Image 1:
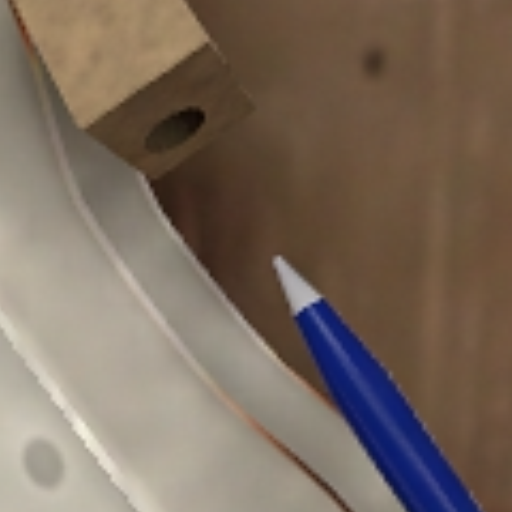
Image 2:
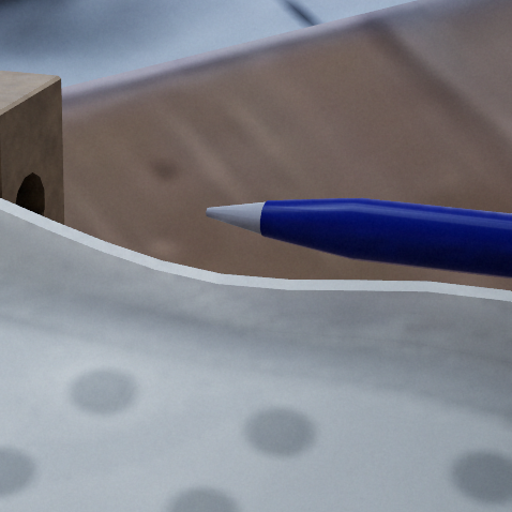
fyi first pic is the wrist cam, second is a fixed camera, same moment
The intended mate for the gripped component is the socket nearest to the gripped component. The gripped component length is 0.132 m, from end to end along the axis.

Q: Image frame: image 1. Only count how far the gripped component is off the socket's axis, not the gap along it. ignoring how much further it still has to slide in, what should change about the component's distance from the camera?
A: make it farther
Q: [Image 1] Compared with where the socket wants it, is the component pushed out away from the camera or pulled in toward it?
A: Pulled in
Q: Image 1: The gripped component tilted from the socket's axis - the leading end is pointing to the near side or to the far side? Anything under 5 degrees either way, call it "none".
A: none
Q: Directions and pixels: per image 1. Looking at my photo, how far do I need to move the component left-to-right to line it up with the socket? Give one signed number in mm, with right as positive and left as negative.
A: -2.5 mm
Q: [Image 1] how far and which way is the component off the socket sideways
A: 2.5 mm right
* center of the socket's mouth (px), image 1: (174, 130)
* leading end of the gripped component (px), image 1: (276, 258)
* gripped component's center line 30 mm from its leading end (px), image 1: (404, 452)
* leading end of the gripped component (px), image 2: (207, 212)
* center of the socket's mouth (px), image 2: (29, 209)
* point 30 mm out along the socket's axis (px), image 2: (240, 235)
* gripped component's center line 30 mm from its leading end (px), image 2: (434, 237)
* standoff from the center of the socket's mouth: 24.5 mm
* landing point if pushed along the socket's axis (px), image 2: (37, 192)
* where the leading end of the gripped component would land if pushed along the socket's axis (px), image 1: (186, 116)
